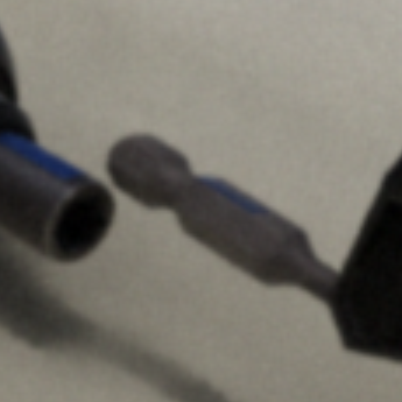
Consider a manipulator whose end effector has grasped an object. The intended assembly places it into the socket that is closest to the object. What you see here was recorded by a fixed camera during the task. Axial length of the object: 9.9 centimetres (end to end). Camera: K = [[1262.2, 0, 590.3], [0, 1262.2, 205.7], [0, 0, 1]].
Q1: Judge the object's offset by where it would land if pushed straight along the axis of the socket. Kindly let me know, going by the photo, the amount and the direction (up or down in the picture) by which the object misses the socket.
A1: Up, 9.1 mm
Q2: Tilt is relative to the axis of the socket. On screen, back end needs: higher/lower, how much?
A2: Higher, 3.0°
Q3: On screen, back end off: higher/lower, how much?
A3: Lower, 3.0°
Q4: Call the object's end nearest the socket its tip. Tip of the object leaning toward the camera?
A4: No
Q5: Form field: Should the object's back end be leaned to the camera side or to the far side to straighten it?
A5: The back end should be leaned 5.5° to the far side.
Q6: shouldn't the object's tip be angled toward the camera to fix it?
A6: yes
